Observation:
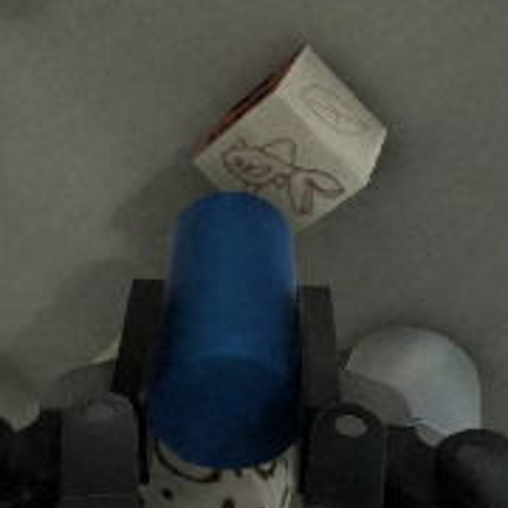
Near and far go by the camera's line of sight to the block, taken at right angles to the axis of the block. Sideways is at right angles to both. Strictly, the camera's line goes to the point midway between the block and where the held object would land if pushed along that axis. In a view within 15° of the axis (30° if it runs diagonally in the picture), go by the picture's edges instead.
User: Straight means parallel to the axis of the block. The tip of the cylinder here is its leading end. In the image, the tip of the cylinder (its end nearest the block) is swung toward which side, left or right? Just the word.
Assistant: left

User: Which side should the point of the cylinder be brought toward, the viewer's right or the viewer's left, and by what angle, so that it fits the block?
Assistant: The viewer's right, 14.5°

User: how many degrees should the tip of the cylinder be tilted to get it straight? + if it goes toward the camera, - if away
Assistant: +6.8°

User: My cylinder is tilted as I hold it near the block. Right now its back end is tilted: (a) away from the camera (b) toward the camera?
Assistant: b

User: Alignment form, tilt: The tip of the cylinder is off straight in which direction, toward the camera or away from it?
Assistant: The tip is off straight by 6.8° away from the camera.

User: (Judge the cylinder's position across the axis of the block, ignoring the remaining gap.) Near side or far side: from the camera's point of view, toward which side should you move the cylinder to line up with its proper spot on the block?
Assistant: Near side

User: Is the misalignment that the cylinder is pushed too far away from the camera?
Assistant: Yes

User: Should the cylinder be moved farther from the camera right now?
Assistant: No
